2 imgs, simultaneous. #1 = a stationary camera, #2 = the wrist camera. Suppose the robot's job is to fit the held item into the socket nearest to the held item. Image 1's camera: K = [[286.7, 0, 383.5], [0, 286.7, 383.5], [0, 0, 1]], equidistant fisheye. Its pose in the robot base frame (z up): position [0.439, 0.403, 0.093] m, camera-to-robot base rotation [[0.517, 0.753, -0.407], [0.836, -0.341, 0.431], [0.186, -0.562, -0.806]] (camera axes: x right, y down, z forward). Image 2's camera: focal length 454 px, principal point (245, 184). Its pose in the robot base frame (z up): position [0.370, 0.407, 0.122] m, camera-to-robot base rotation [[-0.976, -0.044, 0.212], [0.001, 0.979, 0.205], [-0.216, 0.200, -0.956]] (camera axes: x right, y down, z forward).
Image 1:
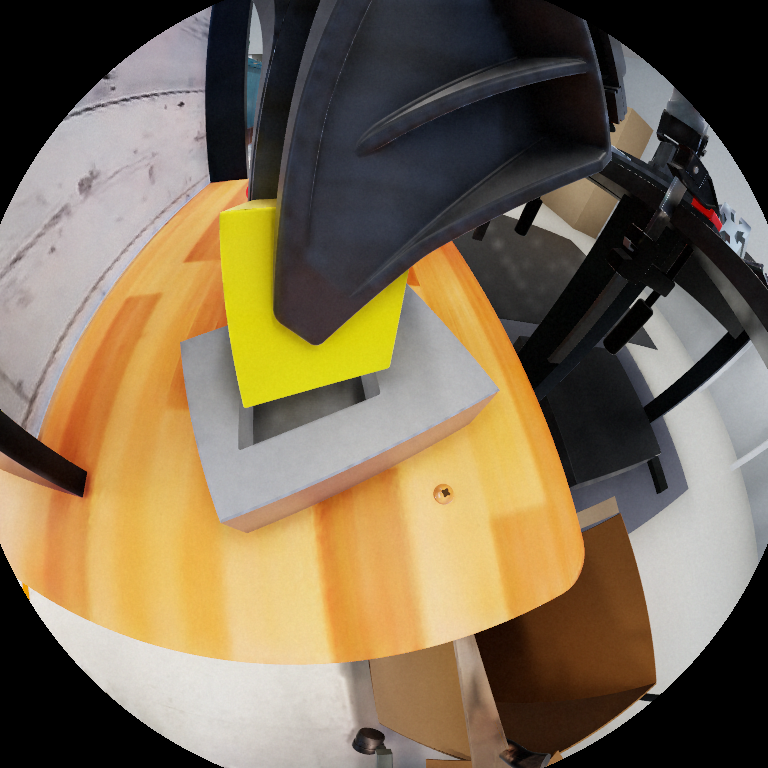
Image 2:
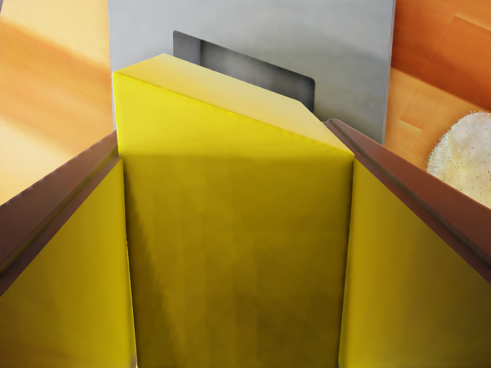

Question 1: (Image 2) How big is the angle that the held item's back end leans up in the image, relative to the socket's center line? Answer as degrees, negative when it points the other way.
-7

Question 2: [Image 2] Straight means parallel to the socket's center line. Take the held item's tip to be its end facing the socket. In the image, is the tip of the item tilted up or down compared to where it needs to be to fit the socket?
up

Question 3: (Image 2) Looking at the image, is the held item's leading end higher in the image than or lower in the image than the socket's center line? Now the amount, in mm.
3 mm lower

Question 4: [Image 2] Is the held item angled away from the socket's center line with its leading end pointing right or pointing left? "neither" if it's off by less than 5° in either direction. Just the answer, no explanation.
left

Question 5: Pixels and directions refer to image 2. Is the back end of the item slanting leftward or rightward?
It slants rightward.
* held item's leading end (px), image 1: (318, 353)
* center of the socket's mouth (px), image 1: (307, 371)
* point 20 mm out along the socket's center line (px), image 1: (306, 321)
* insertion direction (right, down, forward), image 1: [-0.19, 0.56, 0.81]
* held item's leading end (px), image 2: (233, 173)
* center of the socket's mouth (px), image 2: (241, 153)
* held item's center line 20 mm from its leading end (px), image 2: (235, 210)
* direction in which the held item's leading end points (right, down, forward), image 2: [-0.04, -0.32, 0.95]
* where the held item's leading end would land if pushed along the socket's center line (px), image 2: (240, 168)
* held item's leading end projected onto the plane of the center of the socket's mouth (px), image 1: (318, 367)
